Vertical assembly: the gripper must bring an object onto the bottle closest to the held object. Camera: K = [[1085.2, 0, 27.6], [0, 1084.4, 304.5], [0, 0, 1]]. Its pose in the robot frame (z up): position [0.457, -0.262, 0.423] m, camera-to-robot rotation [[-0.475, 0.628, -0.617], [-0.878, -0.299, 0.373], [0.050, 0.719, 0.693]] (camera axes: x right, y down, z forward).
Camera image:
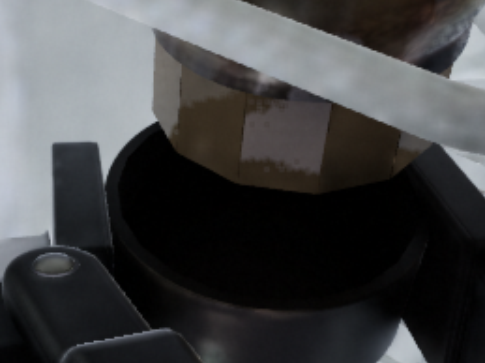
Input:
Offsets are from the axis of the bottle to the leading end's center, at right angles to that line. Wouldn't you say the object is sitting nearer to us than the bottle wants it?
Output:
Yes
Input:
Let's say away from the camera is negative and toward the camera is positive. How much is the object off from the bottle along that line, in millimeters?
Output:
+11.8 mm
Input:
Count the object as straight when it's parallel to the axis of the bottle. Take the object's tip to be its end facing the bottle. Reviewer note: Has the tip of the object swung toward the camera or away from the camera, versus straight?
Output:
The tip has swung 2° toward the camera.
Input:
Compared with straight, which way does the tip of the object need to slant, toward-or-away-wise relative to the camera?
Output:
Away from the camera
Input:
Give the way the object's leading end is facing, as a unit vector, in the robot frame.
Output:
[0.02, -0.04, -1.00]
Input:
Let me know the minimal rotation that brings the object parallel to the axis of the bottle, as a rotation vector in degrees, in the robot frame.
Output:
[2, 1, 0]
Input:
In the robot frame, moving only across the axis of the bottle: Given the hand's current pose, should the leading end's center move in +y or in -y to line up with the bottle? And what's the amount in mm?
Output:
1.0 mm +y
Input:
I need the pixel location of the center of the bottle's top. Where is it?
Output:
(292, 108)
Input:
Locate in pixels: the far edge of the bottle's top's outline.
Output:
(301, 37)
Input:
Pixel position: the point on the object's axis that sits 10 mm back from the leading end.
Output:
(255, 248)
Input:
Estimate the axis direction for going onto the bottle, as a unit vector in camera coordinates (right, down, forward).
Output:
[-0.05, -0.72, -0.69]
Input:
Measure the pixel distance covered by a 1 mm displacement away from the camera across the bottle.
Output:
4.0
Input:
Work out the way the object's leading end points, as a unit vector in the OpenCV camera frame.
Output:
[-0.02, -0.69, -0.72]
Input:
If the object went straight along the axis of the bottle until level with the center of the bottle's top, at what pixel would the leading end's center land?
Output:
(270, 156)
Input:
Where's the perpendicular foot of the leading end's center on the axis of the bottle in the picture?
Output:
(287, 146)
